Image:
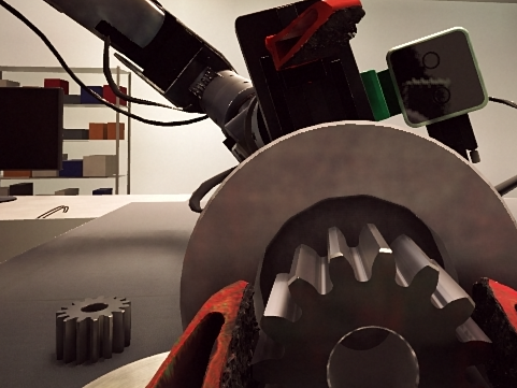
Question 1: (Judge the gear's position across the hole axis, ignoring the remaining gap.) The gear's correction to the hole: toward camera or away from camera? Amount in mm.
Toward camera, 4 mm.
